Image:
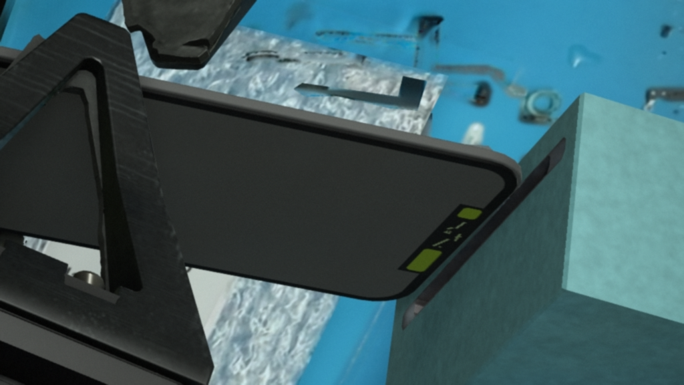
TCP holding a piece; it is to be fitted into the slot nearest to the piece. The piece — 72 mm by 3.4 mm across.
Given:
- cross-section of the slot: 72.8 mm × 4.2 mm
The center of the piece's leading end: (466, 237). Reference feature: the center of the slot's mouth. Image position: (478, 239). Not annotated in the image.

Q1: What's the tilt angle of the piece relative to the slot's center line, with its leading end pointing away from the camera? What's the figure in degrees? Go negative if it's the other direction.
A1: 3.6
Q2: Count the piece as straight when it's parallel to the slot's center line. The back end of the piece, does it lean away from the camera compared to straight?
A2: No
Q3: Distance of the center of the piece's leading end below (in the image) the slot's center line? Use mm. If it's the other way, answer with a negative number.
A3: 0.2
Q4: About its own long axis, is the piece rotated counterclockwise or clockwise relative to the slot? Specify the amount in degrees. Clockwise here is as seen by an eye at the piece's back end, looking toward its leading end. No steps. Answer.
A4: Clockwise, 1.3 degrees
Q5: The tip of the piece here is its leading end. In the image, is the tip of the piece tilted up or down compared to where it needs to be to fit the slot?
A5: up
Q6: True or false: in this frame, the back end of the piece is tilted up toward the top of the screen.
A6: False
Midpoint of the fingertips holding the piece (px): (39, 128)
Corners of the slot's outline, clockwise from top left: (550, 152), (548, 171), (413, 318), (415, 300)
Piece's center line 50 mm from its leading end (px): (236, 191)
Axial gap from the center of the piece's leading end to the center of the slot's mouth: 2.6 mm
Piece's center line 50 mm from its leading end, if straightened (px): (238, 171)
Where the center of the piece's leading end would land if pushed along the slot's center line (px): (477, 240)
